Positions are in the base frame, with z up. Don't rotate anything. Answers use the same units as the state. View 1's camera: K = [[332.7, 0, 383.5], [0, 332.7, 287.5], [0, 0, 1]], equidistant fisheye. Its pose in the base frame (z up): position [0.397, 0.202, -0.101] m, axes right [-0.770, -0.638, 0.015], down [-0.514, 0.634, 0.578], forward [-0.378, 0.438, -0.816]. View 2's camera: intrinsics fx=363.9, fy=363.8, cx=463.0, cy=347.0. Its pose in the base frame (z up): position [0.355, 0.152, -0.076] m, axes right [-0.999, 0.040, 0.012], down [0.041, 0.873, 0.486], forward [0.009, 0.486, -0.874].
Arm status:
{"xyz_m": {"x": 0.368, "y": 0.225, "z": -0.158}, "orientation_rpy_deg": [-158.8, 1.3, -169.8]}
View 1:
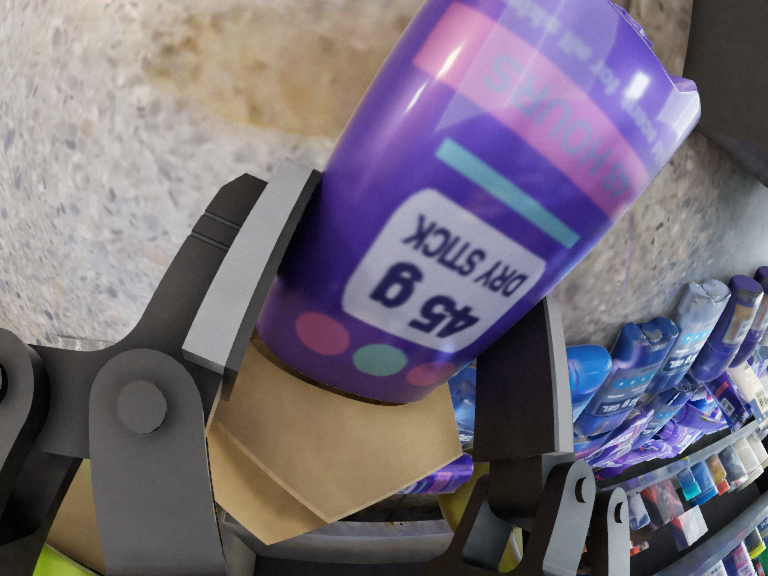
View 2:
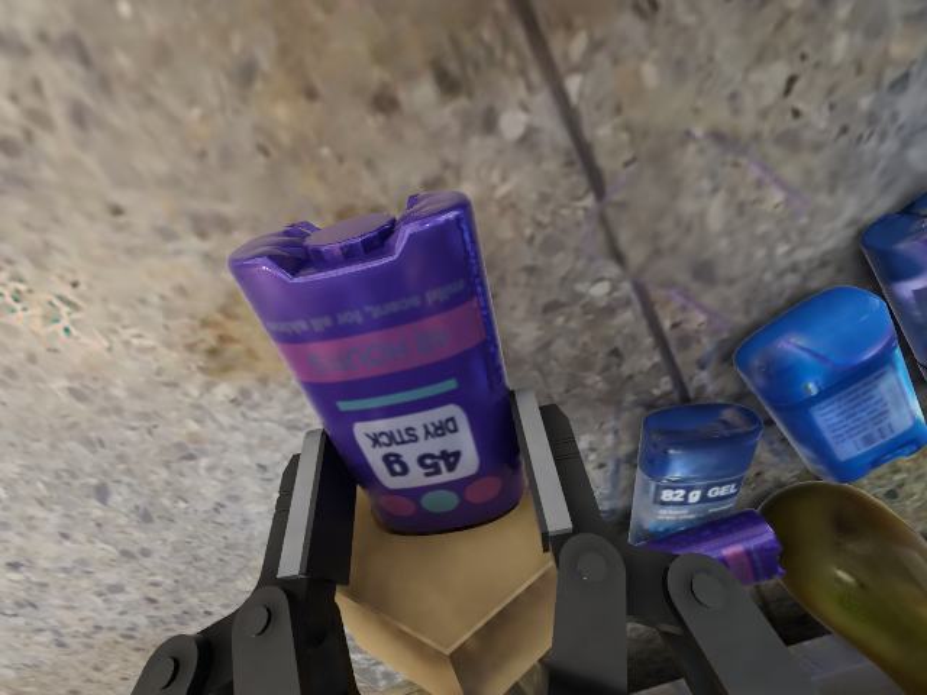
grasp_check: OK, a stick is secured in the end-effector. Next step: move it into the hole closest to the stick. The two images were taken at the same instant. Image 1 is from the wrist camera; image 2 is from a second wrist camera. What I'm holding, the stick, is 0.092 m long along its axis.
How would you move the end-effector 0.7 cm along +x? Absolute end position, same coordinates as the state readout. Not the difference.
{"x": 0.375, "y": 0.225, "z": -0.158}

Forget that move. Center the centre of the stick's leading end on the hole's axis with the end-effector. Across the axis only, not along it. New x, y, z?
{"x": 0.370, "y": 0.225, "z": -0.159}
